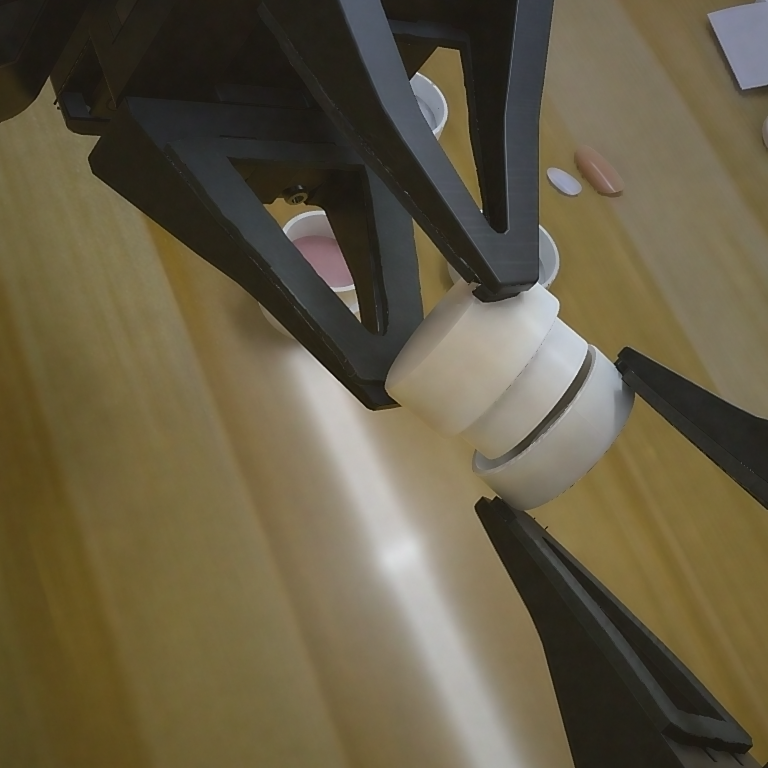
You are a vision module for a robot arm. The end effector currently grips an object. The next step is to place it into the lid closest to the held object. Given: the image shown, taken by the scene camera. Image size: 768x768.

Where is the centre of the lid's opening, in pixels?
(532, 408)

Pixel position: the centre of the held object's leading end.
(535, 399)

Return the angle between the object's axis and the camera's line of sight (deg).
77

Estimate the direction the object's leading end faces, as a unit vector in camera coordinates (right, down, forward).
[0.77, 0.63, 0.14]

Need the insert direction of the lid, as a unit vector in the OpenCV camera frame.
[0.72, 0.66, 0.21]

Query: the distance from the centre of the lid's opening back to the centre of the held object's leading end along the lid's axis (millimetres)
1.8

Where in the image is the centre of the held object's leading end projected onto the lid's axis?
(525, 402)

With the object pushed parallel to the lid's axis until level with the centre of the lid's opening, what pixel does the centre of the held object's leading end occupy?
(542, 405)

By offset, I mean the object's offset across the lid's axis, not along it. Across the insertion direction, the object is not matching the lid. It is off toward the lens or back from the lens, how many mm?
Toward the lens, 3.4 mm.

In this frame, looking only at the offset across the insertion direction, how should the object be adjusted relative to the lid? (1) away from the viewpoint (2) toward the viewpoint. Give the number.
1

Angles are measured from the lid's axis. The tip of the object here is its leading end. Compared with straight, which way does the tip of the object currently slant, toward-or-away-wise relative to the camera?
Toward the camera

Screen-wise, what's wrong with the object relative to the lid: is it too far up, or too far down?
It's too far up on the screen.

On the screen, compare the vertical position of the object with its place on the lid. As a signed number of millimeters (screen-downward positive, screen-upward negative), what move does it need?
+1.7 mm
